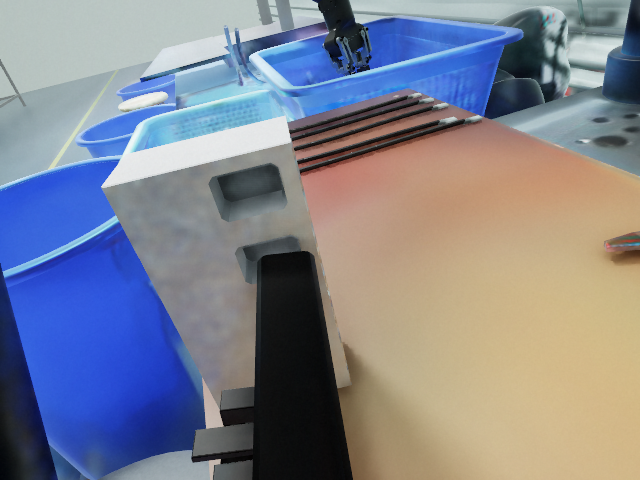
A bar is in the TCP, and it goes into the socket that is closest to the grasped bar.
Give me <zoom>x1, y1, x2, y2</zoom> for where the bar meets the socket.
<zoom>170, 200, 410, 440</zoom>
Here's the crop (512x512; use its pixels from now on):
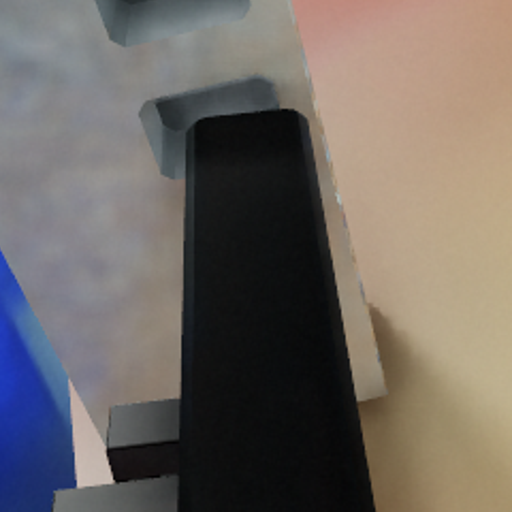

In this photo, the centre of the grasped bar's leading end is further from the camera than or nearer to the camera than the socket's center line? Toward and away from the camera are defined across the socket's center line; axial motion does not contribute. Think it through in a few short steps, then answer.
Leading end at (249,140), socket at (215,128)
Gap along the axis ≈ 6.7 mm
Pushed straight in, it lands at (246,113)
Its miss has a component of 12.5 px nearer to the camera
Scale that way ≈ 5.85 px/mm
Offset = 12.5 / 5.85 = 2.1 mm
Final answer: Nearer

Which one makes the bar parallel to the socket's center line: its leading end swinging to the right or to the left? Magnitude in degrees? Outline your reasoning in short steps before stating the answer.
Leading end at (249,140)
30 mm back along its center line: (261,303)
If it were straight, that would be at (265,298)
The difference has a component of 3.8 px to the left
At about 9.28 px/mm, that's 3.8 / 9.28 = 0.4 mm
Its tail end leans asin(0.4 / 30) = 1° that way, so its leading end points to the right
Final answer: Left, 1 degree

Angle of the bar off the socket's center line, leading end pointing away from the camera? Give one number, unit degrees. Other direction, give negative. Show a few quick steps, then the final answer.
If it were straight, the bar would be seen about 35° from end-on
It's seen about 36° from end-on
Its tail end leans 36 - 35 = 1° further from the camera, so its leading end points nearer to the camera
Final answer: -1

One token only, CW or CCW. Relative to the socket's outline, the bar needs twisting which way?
CCW
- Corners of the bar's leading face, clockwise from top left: (188,113), (302,101), (307,166), (198,178)
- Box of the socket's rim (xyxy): [134, 70, 292, 183]
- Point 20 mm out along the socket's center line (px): (219,218)
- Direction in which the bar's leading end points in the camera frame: [-0.11, -0.54, 0.84]
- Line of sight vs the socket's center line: 34 degrees
